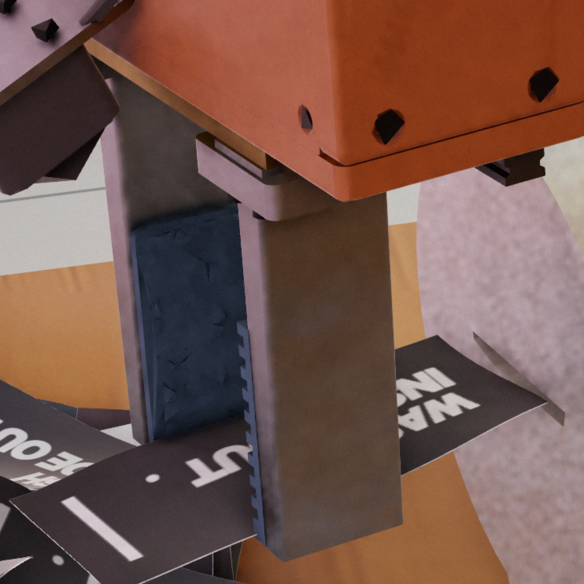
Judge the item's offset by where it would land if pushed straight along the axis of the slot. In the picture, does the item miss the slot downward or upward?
It misses upward in the picture.

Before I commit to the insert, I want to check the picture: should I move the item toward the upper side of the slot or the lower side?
Move it toward the lower side in the picture.

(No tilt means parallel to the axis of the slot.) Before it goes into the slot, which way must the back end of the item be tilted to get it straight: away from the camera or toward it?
The back end must be tilted 5° away from the camera.

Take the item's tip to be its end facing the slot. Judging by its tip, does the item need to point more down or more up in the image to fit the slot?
down

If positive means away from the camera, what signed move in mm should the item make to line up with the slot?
-5.6 mm
